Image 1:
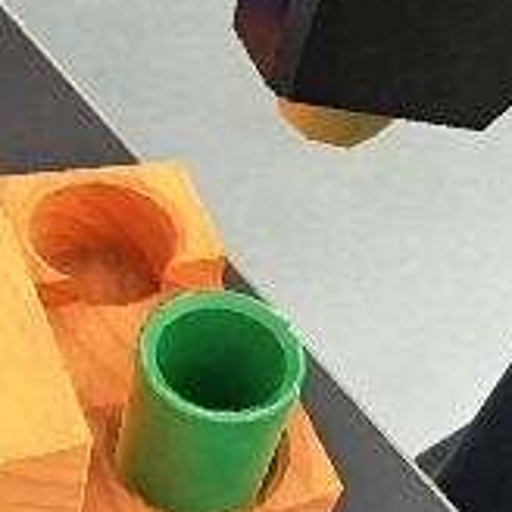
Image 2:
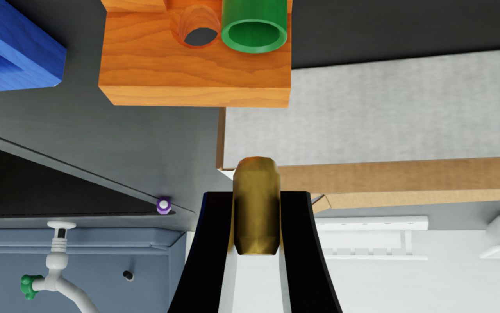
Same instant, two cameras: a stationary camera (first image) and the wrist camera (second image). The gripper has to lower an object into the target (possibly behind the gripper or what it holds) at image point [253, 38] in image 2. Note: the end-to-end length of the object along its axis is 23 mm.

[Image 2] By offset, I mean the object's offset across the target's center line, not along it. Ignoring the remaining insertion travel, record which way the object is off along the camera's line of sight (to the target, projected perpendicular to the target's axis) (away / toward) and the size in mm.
Toward, 2 mm
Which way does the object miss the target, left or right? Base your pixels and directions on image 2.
right
